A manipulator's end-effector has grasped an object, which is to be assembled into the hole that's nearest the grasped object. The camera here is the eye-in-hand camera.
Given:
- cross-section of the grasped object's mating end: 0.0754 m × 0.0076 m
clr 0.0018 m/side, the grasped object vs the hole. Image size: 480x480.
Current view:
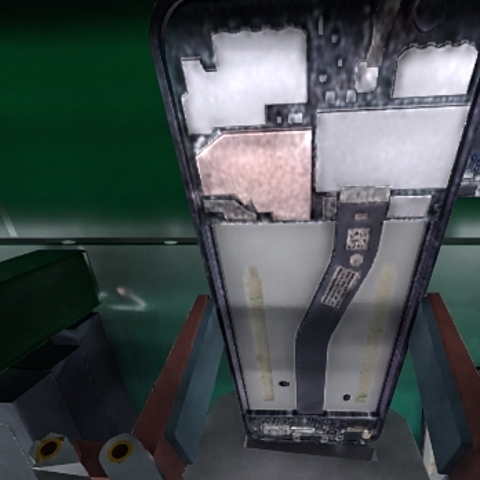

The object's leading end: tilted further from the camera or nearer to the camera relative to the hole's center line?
further
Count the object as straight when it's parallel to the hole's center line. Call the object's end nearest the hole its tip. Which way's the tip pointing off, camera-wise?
Away from the camera.
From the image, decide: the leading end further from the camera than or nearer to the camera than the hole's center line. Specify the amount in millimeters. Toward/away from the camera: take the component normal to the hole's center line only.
further, 0.2 mm
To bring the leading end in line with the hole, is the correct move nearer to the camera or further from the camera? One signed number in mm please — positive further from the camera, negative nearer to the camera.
-0.2
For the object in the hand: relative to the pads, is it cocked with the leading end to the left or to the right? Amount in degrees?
left, 0.6 degrees
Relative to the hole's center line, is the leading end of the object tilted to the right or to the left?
right
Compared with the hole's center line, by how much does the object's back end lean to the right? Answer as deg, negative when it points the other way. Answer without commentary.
-4.3
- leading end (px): (311, 437)
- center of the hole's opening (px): (310, 448)
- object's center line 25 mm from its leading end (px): (312, 412)
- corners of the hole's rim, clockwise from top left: (246, 434), (374, 448), (378, 461), (243, 447)
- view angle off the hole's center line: 46.5 degrees
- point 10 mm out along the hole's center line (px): (312, 435)
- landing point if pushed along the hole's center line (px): (309, 447)
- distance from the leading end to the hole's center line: 0.4 mm
